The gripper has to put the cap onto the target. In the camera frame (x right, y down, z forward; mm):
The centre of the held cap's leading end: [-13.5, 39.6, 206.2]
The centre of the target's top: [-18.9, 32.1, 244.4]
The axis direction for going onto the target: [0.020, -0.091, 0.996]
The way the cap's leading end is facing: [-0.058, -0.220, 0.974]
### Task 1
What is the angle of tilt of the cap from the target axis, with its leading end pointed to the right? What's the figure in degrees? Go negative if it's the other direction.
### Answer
-4
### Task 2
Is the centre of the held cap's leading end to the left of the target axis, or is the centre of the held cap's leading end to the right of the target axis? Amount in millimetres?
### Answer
6 mm right
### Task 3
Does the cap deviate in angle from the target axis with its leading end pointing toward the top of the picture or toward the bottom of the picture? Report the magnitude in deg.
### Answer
8° up
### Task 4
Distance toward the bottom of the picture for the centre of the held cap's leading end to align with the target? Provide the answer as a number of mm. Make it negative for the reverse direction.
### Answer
-4
